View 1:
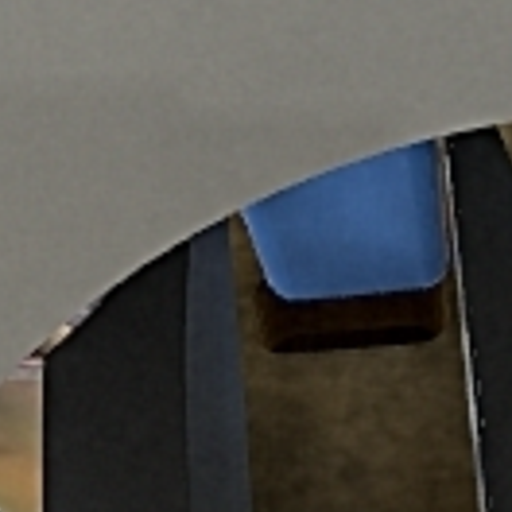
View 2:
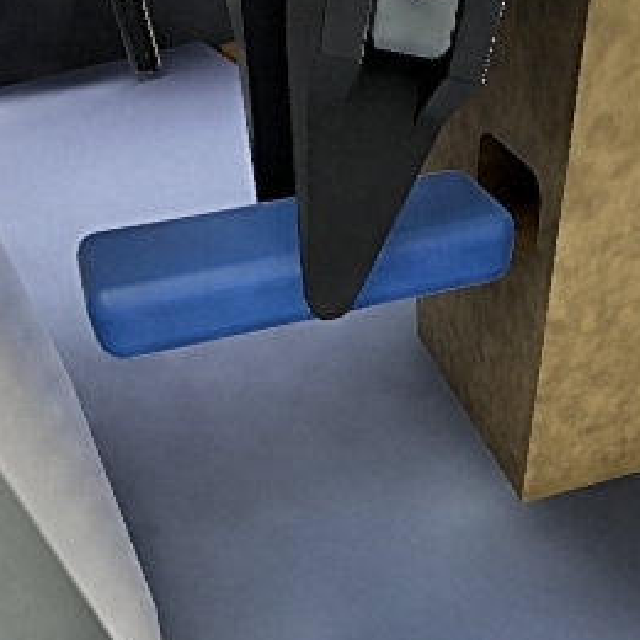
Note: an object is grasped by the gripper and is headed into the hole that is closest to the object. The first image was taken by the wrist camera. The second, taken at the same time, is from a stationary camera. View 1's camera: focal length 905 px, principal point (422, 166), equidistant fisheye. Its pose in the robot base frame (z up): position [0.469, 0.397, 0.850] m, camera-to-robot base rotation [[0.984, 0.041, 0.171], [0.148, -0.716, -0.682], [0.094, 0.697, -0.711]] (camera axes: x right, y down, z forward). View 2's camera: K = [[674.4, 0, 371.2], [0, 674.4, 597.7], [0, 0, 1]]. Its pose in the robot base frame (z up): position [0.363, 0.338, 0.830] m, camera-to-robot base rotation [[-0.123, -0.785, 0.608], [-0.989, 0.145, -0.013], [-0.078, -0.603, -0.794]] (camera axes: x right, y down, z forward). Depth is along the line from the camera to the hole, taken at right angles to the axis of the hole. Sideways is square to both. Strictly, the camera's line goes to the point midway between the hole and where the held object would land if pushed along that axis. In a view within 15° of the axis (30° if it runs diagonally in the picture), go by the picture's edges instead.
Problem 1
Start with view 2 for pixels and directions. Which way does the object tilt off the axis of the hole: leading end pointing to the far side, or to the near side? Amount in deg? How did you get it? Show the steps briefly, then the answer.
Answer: If it were straight, the object would be seen about 68° from end-on
It's seen about 63° from end-on
Its tail end leans 68 - 63 = 5° to the near side, so its leading end points to the far side
So: Far side, 5°
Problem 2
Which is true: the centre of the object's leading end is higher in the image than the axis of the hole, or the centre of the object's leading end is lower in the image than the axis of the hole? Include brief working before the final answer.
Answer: Leading end at (490, 221), hole at (505, 195)
Gap along the axis ≈ 1.6 mm
Pushed straight in, it lands at (499, 219)
Its miss has a component of 21.7 px toward the bottom of the picture
Scale that way ≈ 6.76 px/mm
Offset = 21.7 / 6.76 = 3.2 mm
So: Lower
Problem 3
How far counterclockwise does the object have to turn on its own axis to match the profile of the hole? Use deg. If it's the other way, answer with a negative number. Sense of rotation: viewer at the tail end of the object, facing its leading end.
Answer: 1
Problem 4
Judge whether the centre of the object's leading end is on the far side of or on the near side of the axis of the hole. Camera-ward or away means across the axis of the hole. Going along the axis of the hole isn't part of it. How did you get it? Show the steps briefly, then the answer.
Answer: View 2: leading end at (490, 221), hole at (505, 195)
View 1: leading end at (361, 269), hole at (349, 305)
Let g be the gap along the axis, d the offset away from view 2's camera, and s the offset downward in view 2
s ≈ 3.2 mm
In view 2 it looks 2.9 mm out along the axis: 0.92 g + 0.39 d - 0.01 s = 2.9
In view 1 it looks 2.2 mm across the axis (right is positive): 0.93 d - 0.37 s = 2.2
Solving: g = 1.6 mm, d = 3.6 mm
So: Far side
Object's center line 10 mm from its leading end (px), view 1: (351, 222)
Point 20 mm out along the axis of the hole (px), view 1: (335, 197)
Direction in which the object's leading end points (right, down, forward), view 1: [0.08, 0.66, 0.75]
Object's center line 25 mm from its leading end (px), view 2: (353, 247)
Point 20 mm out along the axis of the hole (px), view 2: (390, 220)
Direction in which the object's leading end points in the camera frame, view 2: [0.94, -0.29, 0.20]
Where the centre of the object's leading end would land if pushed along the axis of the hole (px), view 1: (362, 277)
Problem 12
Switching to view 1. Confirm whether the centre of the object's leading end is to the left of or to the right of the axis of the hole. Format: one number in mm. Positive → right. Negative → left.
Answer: 2.2
